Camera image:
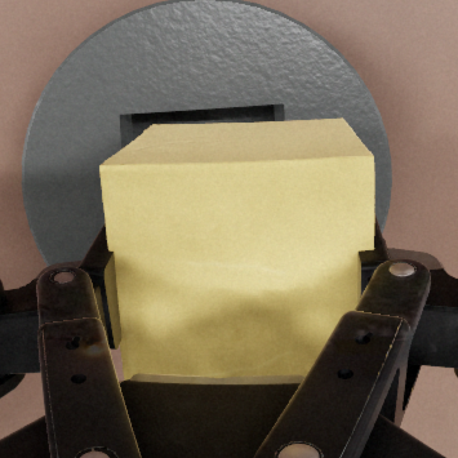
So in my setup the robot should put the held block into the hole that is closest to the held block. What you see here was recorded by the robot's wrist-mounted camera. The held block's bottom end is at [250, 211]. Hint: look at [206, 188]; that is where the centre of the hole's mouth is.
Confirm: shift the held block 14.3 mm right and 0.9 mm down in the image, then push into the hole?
No. That move goes the wrong way. Tilt the held block's rear end 7° right and 3° up in the image, pivoting on its leading end. Move the held block 14.3 mm left and 0.9 mm down in the image. Then slide it straight in.
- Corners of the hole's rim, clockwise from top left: [118, 113], [284, 103], [292, 256], [132, 266]
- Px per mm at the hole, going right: 2.6
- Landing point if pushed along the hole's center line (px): [243, 185]
